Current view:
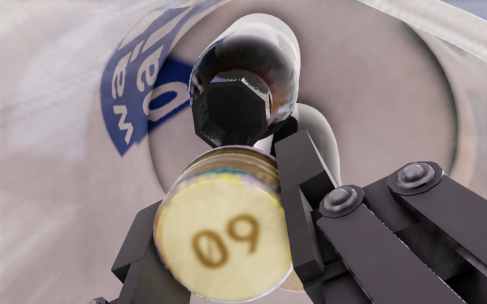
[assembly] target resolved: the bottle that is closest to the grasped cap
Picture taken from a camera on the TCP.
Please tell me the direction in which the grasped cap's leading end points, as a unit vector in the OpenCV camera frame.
[0.09, -0.28, 0.95]

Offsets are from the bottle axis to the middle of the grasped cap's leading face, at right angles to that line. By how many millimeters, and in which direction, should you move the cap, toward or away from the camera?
6.5 mm toward the camera

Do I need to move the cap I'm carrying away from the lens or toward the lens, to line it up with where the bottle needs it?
I need to move it toward the lens.

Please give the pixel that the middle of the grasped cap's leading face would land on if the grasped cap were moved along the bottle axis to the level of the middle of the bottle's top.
[251, 148]

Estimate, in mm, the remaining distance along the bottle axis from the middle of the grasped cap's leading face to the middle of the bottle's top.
31.5 mm

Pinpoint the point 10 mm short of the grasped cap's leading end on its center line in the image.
[231, 223]

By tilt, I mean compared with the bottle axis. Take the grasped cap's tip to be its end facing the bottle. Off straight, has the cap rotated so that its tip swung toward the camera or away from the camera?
Away from the camera

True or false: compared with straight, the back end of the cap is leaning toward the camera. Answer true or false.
true

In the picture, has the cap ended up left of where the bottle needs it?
No

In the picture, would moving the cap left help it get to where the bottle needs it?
Yes

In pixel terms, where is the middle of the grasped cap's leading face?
[236, 203]
